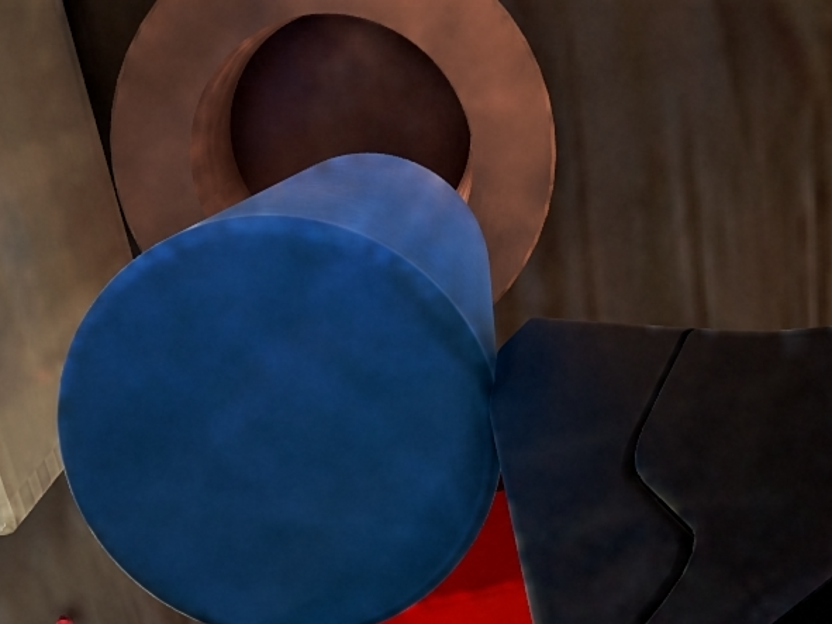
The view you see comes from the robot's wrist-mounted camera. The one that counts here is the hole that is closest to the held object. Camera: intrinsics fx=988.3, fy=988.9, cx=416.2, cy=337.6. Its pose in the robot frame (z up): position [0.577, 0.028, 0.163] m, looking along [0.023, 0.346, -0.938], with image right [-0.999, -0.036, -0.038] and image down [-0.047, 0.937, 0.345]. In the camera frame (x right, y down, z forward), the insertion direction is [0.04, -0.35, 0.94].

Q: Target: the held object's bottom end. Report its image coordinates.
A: (369, 273)
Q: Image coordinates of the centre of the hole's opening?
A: (331, 162)
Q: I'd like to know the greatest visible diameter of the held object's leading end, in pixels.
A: 240
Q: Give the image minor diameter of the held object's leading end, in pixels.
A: 232
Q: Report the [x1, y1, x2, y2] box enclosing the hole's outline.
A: [189, 13, 472, 297]
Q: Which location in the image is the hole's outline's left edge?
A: (190, 161)
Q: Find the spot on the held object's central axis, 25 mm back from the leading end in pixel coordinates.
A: (343, 318)
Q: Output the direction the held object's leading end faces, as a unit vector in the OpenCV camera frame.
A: [0.06, -0.24, 0.97]
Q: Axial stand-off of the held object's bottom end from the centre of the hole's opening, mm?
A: Hard to tell from nearly end-on: roughly 0 to 9 mm. A look from the side would settle it.
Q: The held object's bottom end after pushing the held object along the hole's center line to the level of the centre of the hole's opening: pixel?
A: (372, 265)
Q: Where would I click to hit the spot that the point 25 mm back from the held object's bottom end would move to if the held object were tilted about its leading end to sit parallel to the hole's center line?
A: (349, 344)
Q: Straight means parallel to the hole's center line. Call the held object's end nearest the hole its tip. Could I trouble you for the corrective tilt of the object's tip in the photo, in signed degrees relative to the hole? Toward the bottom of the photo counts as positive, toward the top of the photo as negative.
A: -6°
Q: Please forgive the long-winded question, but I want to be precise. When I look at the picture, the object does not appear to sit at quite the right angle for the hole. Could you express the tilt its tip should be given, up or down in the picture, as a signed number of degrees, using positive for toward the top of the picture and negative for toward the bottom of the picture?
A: +6°
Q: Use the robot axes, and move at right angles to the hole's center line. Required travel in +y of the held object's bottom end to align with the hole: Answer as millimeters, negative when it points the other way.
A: -12.8
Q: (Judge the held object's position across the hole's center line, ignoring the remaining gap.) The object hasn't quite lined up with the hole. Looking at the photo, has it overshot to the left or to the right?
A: It has overshot to the right.
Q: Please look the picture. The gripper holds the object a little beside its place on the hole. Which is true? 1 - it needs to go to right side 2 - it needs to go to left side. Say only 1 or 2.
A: 2
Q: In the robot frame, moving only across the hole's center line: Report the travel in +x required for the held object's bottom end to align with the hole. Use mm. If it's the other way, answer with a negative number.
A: 5.3
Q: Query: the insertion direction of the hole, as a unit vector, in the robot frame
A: [0.00, 0.00, -1.00]
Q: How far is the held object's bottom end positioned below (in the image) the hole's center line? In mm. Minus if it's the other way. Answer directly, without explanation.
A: 13.0
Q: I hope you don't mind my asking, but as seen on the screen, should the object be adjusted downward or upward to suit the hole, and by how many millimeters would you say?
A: Upward, 13.0 mm
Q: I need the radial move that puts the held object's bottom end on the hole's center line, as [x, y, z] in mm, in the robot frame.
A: [5.3, -12.8, 0.0]
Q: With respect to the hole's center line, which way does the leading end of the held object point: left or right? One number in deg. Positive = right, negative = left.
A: 1
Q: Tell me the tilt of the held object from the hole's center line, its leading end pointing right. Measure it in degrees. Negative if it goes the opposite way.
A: 1
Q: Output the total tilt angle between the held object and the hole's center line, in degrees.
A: 6
